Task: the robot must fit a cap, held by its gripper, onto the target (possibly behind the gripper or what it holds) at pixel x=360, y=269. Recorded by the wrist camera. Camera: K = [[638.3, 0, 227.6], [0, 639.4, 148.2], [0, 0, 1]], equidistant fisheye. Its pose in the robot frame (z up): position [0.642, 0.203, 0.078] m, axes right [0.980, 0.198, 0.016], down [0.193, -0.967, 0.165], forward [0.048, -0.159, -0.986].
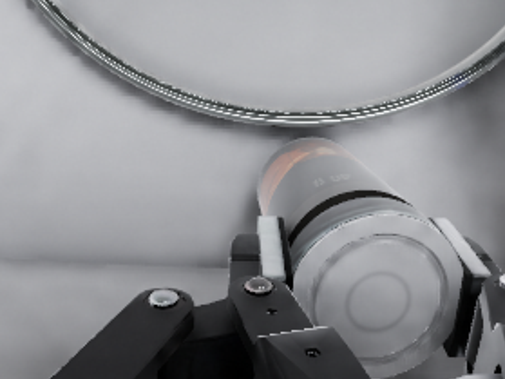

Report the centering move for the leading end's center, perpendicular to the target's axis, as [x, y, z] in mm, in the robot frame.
[0.3, -0.2, 0.0]
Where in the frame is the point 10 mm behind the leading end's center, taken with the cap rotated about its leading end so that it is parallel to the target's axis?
[376, 295]
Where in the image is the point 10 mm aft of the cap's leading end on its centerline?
[375, 297]
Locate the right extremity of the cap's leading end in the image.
[446, 275]
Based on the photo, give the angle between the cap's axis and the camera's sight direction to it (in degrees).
27.3°
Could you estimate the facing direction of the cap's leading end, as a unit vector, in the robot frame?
[0.00, 0.05, -1.00]
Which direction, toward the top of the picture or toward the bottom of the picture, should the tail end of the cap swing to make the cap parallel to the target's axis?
up
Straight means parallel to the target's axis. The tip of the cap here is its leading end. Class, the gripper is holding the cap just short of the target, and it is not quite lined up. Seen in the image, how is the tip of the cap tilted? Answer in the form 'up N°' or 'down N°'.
up 3.0°
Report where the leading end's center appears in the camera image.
[366, 278]
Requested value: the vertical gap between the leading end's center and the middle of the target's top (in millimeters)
7 mm
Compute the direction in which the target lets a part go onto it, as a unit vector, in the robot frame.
[0.00, 0.00, -1.00]
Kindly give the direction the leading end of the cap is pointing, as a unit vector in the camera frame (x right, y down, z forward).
[-0.01, -0.22, 0.98]
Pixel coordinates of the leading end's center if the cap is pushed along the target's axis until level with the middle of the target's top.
[359, 268]
